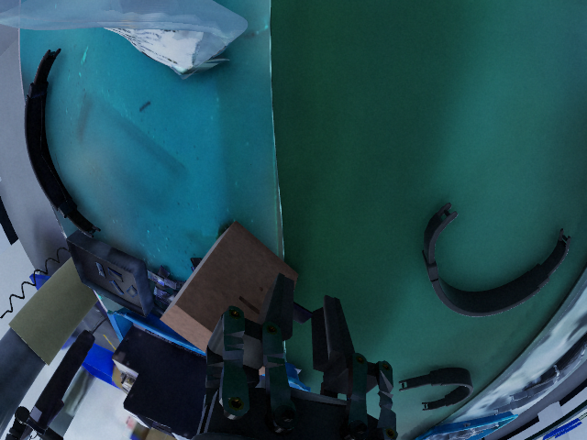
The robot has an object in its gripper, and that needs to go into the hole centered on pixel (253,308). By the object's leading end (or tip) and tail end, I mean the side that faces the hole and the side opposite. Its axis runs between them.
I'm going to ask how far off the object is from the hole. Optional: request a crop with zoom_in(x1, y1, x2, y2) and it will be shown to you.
zoom_in(230, 280, 330, 380)
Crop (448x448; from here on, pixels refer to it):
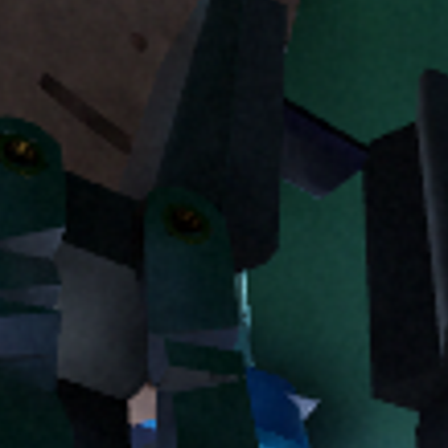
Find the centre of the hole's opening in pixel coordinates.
[103, 126]
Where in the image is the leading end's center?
[257, 161]
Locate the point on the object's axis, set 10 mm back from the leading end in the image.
[291, 133]
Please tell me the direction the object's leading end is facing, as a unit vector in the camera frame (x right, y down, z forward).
[-0.59, 0.68, 0.43]
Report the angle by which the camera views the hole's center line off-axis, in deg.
44
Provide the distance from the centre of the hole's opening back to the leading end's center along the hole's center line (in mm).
19.7
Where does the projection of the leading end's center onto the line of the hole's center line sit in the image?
[171, 85]
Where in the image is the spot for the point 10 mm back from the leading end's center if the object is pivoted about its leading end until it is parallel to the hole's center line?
[296, 140]
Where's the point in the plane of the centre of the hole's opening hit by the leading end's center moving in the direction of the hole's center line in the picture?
[185, 199]
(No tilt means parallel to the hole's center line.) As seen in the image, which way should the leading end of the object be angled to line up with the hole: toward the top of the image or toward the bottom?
top
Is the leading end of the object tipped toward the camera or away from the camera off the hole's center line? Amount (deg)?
0 degrees
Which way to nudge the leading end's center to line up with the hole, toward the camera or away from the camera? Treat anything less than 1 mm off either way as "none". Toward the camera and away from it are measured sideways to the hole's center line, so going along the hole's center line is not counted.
Toward
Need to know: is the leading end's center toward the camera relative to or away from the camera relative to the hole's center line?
Away
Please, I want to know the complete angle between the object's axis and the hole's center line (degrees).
9
